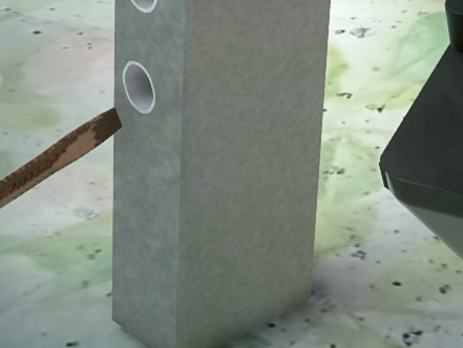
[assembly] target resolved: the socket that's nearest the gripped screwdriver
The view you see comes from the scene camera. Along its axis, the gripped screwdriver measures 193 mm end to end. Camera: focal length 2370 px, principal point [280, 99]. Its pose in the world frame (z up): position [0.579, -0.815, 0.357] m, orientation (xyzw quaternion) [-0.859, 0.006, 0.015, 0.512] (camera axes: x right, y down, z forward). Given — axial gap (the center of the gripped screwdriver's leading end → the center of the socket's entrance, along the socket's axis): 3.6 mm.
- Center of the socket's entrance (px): [138, 87]
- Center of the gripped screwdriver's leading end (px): [118, 117]
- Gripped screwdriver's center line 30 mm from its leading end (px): [11, 187]
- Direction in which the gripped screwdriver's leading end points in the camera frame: [0.74, -0.51, 0.44]
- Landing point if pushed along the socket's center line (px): [130, 111]
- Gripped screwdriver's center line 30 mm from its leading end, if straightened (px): [8, 165]
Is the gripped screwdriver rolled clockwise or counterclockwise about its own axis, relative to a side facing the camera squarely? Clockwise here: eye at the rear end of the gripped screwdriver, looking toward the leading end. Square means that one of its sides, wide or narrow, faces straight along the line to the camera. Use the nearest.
Clockwise
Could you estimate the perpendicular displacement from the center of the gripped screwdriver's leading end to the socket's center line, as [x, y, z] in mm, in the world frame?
[2.4, -2.7, 7.4]
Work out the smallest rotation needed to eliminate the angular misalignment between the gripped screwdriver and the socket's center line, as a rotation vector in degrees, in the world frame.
[-8, 9, 2]
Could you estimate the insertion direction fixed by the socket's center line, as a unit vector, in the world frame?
[0.74, 0.67, 0.00]
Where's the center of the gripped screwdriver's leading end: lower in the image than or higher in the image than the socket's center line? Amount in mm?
Lower, 4 mm
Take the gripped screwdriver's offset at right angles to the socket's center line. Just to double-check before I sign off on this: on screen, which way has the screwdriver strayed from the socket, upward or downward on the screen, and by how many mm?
Downward, 4 mm
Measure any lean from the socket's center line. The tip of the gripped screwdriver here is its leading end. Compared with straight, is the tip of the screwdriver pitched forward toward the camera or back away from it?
The tip is pitched forward toward the camera.
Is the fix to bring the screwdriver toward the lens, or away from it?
Toward the lens, 7 mm.
